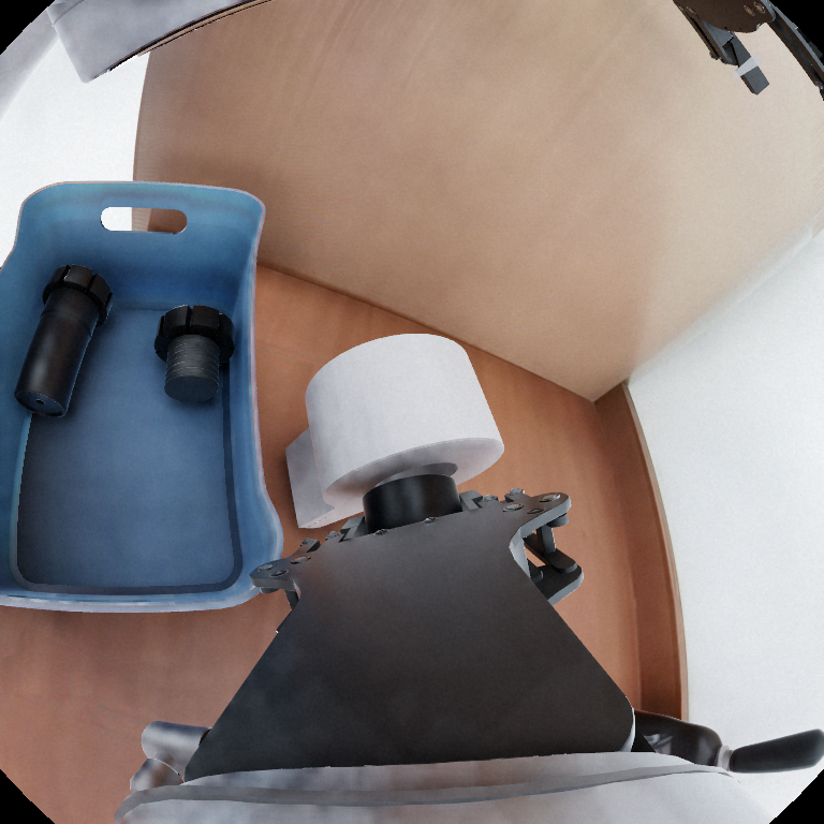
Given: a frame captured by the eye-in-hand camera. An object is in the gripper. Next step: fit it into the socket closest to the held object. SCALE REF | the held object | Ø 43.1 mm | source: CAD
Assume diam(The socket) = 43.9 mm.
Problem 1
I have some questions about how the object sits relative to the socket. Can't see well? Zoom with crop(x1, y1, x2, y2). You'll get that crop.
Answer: crop(280, 360, 490, 570)
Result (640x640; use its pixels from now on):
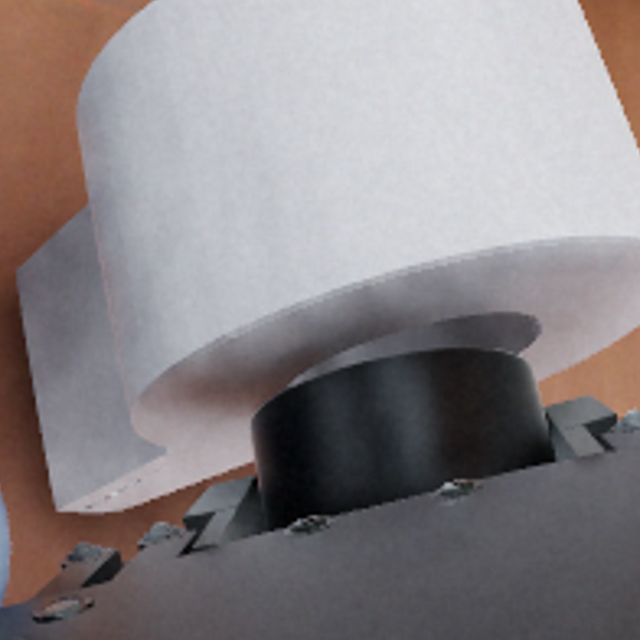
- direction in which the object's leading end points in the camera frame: [-0.20, -0.85, 0.48]
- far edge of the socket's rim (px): (420, 396)
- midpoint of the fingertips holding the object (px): (412, 495)
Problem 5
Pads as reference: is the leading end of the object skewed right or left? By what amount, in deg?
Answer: 0 deg
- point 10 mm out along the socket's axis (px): (430, 424)
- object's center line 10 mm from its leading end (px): (405, 465)
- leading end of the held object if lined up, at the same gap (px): (426, 411)
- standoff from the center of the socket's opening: 7.8 mm
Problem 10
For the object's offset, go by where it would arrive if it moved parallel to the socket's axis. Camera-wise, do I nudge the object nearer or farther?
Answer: farther
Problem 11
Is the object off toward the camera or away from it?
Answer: toward
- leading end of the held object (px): (391, 401)
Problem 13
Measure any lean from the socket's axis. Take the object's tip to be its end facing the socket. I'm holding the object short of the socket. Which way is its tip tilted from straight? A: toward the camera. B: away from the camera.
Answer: B
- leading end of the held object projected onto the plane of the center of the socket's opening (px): (378, 353)
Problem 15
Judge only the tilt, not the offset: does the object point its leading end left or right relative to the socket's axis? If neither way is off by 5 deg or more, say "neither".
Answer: neither
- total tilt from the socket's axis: 5 deg
